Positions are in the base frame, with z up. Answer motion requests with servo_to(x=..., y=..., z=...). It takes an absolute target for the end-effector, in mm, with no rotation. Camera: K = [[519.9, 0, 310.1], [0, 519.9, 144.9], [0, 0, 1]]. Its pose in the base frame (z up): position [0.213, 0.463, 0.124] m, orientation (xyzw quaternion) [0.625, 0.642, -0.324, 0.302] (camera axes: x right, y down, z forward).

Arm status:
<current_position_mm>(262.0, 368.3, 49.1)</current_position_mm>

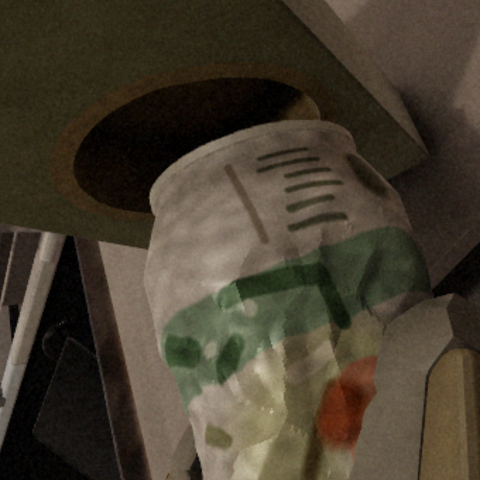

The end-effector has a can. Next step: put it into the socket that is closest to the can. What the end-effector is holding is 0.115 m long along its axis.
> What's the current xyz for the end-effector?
(262.0, 368.3, 49.1)

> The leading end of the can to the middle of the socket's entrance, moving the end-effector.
servo_to(x=257.4, y=356.5, z=57.8)
